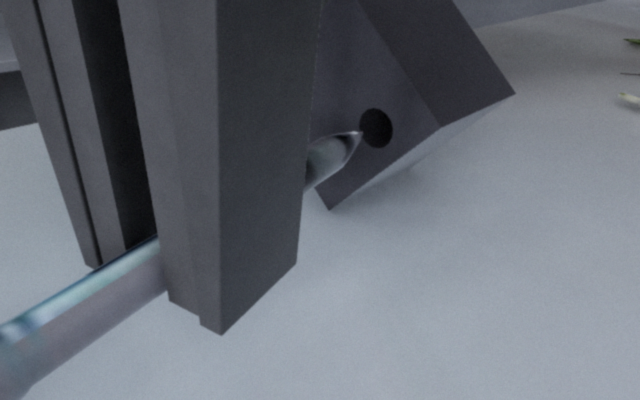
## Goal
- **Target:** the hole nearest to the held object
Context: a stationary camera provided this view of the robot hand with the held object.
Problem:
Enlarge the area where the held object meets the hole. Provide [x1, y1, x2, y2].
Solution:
[260, 70, 430, 240]
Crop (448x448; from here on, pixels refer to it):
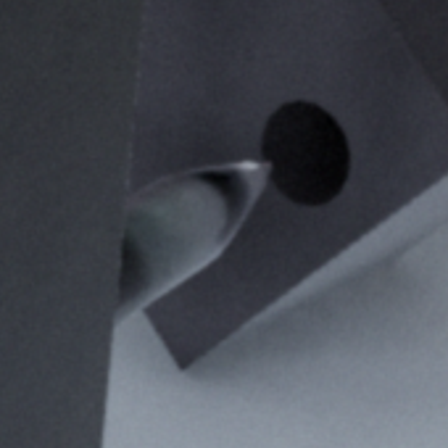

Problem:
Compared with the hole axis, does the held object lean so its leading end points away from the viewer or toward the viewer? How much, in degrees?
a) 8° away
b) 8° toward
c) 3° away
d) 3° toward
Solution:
a

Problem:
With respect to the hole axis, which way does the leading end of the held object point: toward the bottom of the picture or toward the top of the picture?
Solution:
up

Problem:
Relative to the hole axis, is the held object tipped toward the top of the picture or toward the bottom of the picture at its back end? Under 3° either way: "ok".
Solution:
down
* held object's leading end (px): (268, 166)
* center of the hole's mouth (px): (304, 154)
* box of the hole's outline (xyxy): [261, 101, 349, 205]
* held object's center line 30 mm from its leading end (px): (126, 258)
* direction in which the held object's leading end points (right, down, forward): [0.51, -0.39, 0.76]

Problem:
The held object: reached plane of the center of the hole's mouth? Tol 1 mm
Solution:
no
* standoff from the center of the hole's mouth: 0.73 cm
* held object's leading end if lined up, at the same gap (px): (267, 168)
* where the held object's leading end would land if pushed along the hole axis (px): (306, 152)
